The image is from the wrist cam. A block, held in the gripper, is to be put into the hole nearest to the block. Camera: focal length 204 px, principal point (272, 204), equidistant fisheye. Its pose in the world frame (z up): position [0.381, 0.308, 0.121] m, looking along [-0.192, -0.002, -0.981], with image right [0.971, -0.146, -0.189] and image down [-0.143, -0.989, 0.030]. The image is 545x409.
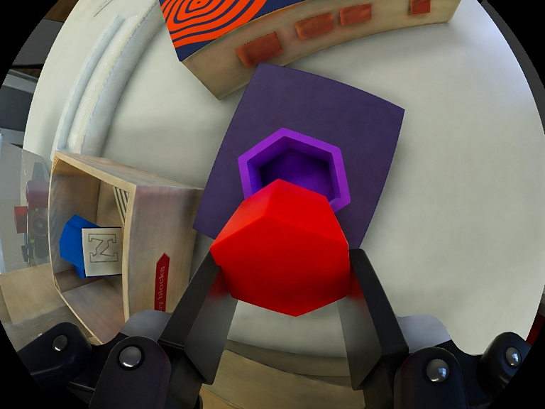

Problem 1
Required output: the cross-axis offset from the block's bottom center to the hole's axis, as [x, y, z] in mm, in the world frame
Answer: [4.0, 17.1, 0.0]

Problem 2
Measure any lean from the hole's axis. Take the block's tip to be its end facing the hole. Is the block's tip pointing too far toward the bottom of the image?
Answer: No

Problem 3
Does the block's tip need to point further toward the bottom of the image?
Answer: Yes

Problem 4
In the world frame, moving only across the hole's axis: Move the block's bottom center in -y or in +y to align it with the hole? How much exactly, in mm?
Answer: +y, 17 mm

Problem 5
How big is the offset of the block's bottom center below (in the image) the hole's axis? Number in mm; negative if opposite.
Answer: +17

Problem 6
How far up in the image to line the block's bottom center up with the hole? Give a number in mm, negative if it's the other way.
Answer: +17

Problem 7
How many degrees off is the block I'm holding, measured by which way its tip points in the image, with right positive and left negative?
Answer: -5°

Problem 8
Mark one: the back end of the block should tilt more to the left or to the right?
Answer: left

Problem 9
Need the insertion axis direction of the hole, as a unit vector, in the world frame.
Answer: [0.00, 0.00, -1.00]
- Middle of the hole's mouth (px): (292, 178)
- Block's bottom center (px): (288, 217)
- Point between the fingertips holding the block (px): (288, 274)
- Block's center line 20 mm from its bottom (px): (286, 240)

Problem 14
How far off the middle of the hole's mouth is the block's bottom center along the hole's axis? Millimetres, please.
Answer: Unclear when looking along the axis: about 2 to 13 mm. A look from the side would settle it.
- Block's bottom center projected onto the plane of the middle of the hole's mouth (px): (289, 216)
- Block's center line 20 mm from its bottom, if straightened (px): (281, 223)
